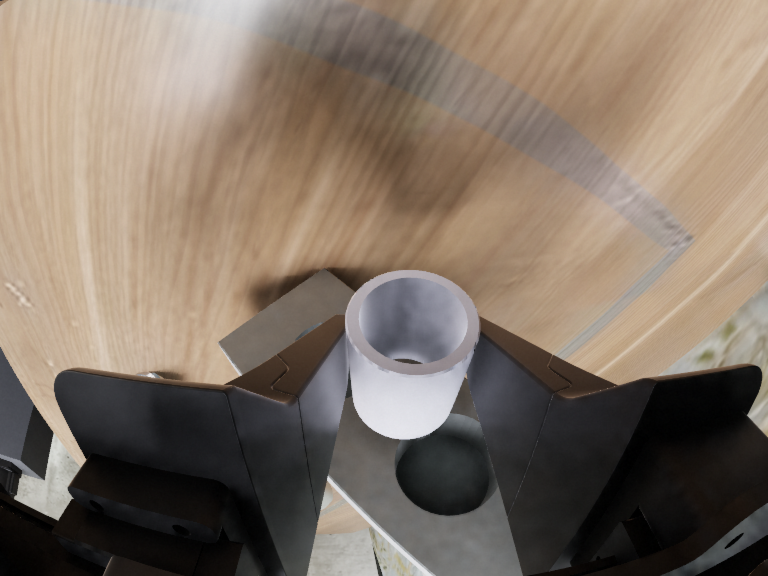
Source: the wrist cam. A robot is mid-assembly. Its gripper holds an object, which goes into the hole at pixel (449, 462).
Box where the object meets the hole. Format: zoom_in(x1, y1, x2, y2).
zoom_in(280, 220, 620, 560)
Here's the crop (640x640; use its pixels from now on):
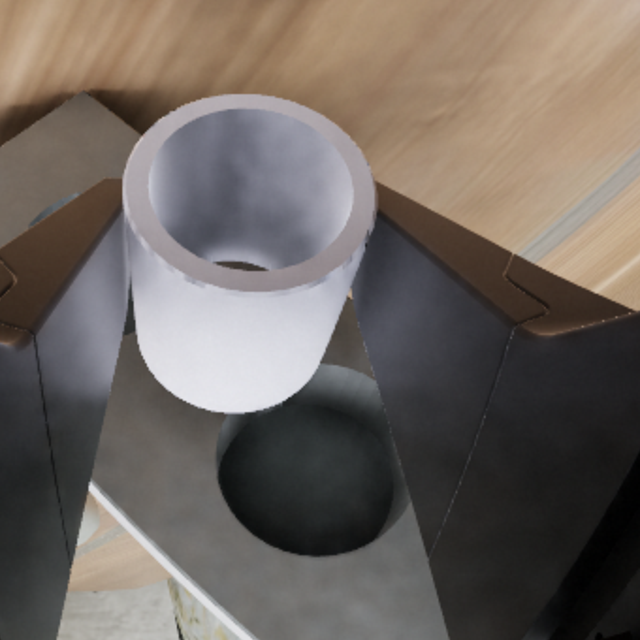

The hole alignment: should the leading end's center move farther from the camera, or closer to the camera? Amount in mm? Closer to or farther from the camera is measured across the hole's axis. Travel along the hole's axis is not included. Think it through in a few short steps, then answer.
Leading end at (232, 324), hole at (319, 456)
Gap along the axis ≈ 18.9 mm
Pushed straight in, it lands at (231, 365)
Its miss has a component of 75.2 px farther from the camera
Scale that way ≈ 4.81 px/mm
Offset = 75.2 / 4.81 = 15.6 mm
=> 15.6 mm closer

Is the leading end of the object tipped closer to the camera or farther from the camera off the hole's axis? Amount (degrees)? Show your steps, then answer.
If it were straight, the object would be seen about 26° from end-on
It's seen about 27° from end-on
Its back end leans 27 - 26 = 1° farther from the camera, so its leading end points closer to the camera
=> 1° closer

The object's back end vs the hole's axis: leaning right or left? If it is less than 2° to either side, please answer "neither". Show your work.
Leading end at (232, 324)
30 mm back along its center line: (245, 229)
If it were straight, that would be at (233, 232)
The difference has a component of 10.7 px right
At about 7.05 px/mm, that's 10.7 / 7.05 = 1.5 mm
Its back end leans asin(1.5 / 30) = 3° that way, so its leading end points left
=> Right

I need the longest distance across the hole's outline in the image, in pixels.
205

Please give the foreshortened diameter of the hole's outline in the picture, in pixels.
191

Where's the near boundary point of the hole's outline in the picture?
(301, 555)

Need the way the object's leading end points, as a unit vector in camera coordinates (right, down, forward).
[-0.02, 0.67, 0.74]

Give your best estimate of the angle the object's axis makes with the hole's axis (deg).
3
